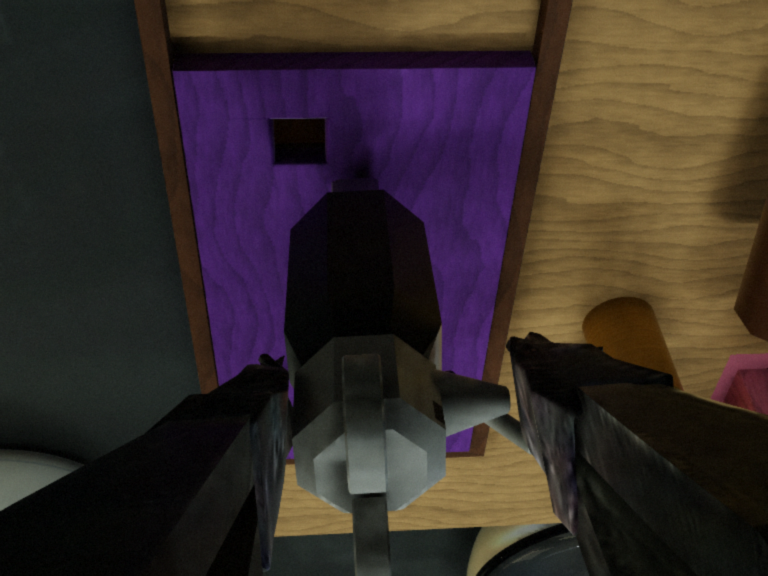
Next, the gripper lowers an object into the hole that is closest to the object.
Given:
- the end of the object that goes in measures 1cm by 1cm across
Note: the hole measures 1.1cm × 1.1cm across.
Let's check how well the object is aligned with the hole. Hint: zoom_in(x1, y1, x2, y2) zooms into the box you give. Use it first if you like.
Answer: zoom_in(160, 0, 490, 330)
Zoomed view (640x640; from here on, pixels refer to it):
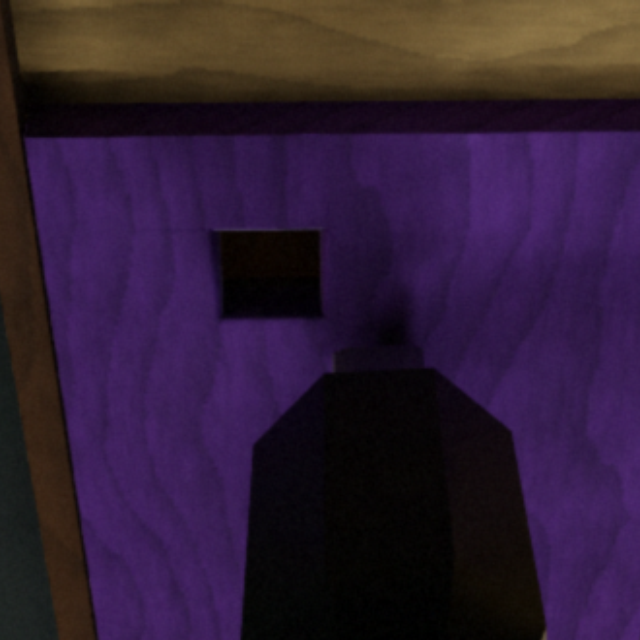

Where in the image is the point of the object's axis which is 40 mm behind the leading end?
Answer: (389, 569)

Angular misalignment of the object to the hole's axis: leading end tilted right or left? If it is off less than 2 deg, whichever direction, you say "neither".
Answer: neither

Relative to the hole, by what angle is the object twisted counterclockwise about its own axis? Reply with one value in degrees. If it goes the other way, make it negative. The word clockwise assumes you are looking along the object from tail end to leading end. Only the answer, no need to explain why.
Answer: +3

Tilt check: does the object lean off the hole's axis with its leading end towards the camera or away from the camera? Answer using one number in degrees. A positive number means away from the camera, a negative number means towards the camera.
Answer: +12

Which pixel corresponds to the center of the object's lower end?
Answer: (378, 373)

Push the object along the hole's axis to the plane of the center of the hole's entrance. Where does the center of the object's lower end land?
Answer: (377, 354)

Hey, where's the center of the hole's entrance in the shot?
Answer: (270, 276)

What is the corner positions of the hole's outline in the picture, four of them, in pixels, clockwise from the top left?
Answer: (213, 233), (323, 232), (323, 318), (219, 320)

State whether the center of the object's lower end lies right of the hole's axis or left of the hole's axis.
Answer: Right

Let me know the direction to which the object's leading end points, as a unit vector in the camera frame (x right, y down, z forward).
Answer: [-0.05, -0.55, 0.83]

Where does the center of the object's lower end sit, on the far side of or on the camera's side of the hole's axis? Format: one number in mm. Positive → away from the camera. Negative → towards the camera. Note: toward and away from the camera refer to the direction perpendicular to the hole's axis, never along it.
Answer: +12

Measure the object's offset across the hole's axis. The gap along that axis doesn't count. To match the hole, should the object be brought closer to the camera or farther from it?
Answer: Closer

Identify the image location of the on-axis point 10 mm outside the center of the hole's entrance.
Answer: (271, 334)

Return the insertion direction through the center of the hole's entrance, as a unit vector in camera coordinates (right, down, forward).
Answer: [-0.07, -0.71, 0.70]

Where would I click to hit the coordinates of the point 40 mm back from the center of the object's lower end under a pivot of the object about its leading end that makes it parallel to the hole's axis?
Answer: (399, 635)
